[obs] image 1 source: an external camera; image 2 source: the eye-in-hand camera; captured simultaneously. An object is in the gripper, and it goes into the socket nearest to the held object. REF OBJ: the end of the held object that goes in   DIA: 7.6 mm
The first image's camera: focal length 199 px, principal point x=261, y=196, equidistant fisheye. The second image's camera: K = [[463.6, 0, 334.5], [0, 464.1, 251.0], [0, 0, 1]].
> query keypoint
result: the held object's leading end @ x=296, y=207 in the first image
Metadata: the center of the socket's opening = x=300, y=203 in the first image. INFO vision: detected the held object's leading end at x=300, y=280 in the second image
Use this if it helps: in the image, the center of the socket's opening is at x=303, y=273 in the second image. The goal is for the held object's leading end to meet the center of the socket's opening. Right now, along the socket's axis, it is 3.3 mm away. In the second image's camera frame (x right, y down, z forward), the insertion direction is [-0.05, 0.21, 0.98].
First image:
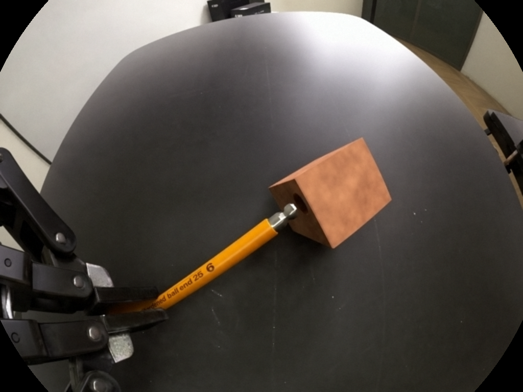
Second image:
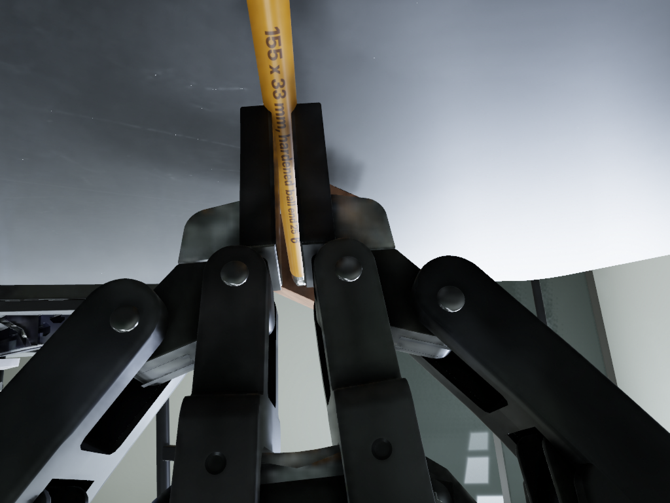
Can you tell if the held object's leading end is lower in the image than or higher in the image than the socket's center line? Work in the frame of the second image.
Lower
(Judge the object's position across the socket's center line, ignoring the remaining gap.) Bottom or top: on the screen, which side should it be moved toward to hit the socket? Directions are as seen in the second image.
top
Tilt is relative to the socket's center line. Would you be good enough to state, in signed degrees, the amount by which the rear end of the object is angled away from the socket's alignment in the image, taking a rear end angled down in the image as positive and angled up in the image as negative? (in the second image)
-15°
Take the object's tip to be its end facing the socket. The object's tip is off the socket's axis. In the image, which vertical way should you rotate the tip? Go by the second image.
Up
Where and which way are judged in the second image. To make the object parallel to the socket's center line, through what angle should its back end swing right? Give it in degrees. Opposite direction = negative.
+2
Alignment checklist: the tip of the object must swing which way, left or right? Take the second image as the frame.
left
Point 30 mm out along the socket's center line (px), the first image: x=236, y=243
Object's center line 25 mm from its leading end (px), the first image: x=245, y=245
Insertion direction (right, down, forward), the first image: [0.85, -0.51, 0.15]
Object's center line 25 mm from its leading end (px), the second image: x=298, y=253
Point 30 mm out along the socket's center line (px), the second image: x=303, y=260
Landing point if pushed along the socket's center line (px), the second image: x=301, y=281
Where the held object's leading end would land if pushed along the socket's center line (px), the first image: x=303, y=203
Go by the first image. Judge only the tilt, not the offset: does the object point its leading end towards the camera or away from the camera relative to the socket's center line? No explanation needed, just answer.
Towards
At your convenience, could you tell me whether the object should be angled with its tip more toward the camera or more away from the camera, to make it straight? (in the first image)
Away
